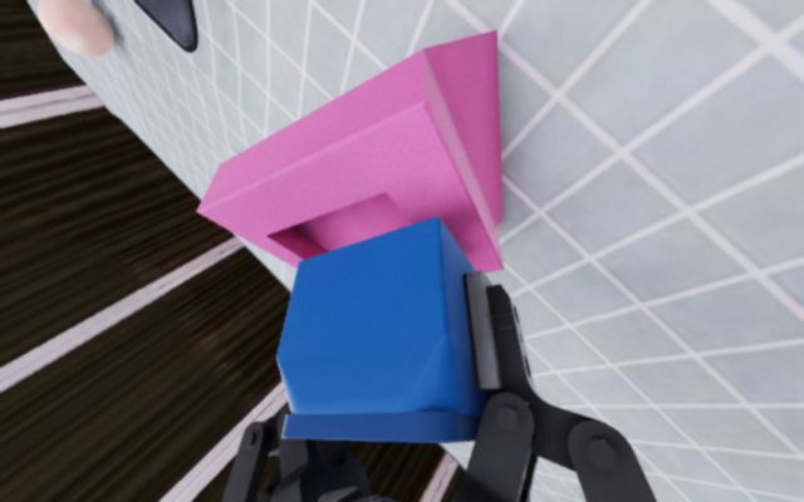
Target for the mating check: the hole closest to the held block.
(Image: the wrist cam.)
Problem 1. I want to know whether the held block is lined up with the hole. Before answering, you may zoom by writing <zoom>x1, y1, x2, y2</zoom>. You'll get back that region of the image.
<zoom>120, 70, 550, 500</zoom>
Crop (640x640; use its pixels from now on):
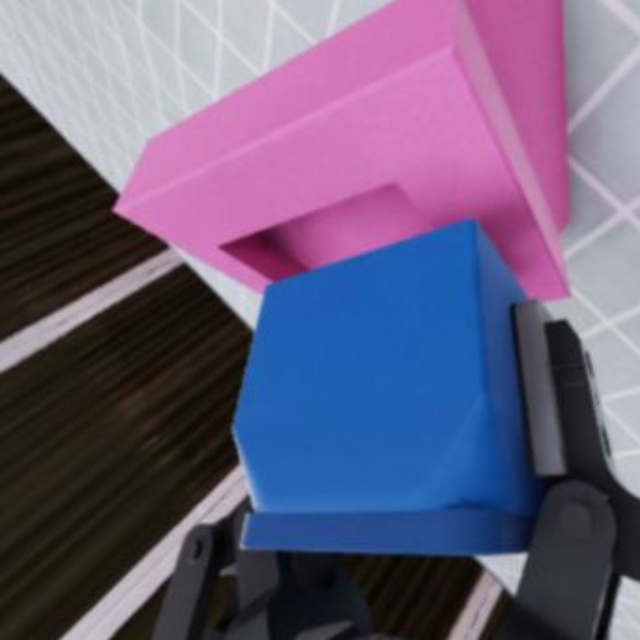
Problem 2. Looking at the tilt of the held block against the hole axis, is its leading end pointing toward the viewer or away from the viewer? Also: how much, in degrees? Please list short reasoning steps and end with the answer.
If it were straight, the held block would be seen about 63° from end-on
It's seen about 63° from end-on
Its back end leans 63 - 63 = 0°
=> 0 degrees
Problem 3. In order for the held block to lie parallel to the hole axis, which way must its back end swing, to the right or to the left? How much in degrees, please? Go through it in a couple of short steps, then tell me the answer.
Leading end at (417, 306)
50 mm back along its center line: (414, 496)
If it were straight, that would be at (413, 496)
The difference has a component of 1.1 px to the right
At about 4.24 px/mm, that's 1.1 / 4.24 = 0.3 mm
Its back end leans asin(0.3 / 50) = 0° that way
=> 0 degrees
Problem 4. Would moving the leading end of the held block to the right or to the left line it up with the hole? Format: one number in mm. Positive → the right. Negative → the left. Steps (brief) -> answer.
Leading end at (417, 306), hole at (361, 271)
Gap along the axis ≈ 18.5 mm
Pushed straight in, it lands at (418, 254)
Its miss has a component of 55.6 px to the right
Scale that way ≈ 3.02 px/mm
Offset = 55.6 / 3.02 = 18.4 mm
=> -18.4
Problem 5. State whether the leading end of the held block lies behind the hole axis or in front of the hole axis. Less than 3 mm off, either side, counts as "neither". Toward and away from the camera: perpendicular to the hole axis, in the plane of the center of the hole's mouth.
In front
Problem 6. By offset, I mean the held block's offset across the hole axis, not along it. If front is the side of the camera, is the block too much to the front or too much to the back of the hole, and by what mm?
Too much to the front, 12.3 mm.
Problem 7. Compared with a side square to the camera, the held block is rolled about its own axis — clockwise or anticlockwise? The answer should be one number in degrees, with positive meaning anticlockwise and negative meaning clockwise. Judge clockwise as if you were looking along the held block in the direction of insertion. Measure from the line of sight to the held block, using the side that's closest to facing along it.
+29
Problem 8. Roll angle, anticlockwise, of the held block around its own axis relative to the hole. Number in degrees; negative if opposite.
+1
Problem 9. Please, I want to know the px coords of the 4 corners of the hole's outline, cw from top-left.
(216, 246), (395, 180), (485, 292), (341, 324)
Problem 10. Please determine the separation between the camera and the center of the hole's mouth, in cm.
14.6 cm
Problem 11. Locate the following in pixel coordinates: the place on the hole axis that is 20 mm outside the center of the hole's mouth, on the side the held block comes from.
(355, 325)
